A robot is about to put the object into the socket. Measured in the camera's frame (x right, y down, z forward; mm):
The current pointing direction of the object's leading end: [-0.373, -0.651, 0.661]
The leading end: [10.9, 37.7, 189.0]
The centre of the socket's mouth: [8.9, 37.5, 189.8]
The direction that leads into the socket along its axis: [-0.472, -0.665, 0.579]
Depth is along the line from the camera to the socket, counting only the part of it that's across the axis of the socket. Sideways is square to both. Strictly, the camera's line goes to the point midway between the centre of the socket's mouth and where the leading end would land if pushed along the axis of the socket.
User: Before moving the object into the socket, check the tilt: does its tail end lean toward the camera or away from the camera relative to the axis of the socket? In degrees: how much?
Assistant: 6° toward
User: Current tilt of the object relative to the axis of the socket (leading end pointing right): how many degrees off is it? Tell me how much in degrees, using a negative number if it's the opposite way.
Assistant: +5
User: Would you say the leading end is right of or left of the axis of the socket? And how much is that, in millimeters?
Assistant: 1.5 mm right
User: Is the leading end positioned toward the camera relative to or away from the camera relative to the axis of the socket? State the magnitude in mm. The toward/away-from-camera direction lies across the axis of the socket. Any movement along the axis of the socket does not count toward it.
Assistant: 0.0 mm
